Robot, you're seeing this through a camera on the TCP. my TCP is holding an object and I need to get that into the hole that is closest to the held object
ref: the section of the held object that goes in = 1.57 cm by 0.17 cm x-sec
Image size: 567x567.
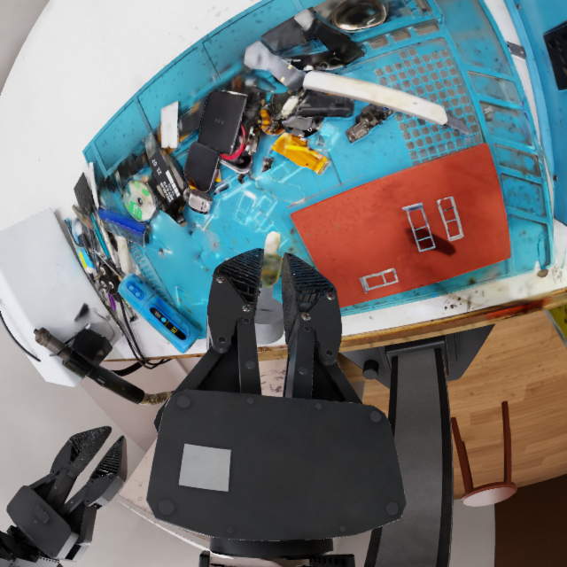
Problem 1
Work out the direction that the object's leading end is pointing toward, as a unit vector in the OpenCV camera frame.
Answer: [-0.09, 0.86, 0.50]

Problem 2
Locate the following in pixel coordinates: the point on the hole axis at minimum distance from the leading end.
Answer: (264, 290)

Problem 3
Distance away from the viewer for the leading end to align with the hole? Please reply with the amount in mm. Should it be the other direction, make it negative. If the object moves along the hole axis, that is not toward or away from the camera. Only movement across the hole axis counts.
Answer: -3

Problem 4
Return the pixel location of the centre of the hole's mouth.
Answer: (263, 309)

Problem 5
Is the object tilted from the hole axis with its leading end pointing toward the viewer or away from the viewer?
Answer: toward

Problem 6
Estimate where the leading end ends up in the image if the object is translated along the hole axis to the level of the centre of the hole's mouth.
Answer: (266, 307)

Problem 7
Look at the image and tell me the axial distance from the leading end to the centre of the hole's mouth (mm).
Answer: 19

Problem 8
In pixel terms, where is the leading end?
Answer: (267, 287)

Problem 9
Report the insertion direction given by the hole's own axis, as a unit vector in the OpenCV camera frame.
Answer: [-0.08, 0.84, 0.54]

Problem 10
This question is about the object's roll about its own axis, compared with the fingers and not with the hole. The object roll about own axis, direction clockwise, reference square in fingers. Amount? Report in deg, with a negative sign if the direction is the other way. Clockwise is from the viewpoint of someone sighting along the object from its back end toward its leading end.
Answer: -1

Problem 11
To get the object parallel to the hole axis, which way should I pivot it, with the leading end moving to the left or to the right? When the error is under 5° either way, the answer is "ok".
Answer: ok
